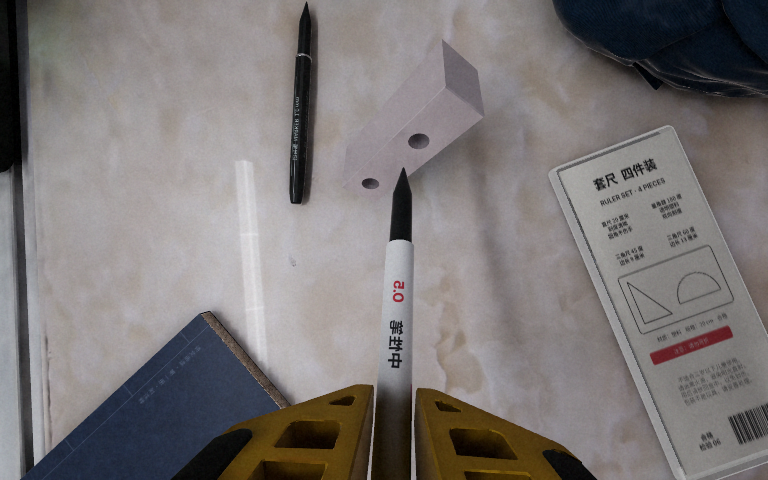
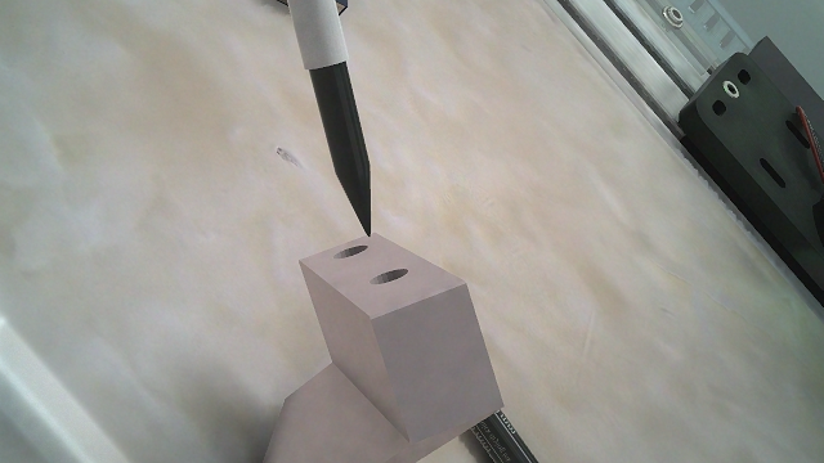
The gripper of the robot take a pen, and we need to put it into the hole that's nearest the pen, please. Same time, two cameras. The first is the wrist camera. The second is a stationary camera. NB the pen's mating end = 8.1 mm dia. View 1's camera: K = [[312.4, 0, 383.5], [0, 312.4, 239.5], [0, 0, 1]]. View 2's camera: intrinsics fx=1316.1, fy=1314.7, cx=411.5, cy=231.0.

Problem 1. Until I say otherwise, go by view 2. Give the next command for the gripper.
Swing the pen's tail end 4° to the left, pivoting on its leading end. Move the pen 1.4 mm to the right and 9.3 mm nearer to the camera. Then slide it straight in.
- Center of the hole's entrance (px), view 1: (418, 141)
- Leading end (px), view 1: (403, 167)
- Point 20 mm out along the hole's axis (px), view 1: (419, 179)
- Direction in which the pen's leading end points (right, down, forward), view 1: [0.06, -0.85, 0.53]
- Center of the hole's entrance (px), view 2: (388, 276)
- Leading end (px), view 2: (369, 237)
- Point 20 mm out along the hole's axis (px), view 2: (361, 191)
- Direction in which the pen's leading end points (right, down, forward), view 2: [0.22, 0.94, 0.24]
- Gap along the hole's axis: 7.8 mm
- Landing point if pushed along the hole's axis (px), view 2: (379, 269)
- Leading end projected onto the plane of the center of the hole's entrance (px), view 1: (403, 153)
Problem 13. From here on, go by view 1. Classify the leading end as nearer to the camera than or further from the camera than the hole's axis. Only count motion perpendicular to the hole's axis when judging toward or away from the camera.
Further
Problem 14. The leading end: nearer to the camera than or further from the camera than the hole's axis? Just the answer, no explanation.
Further
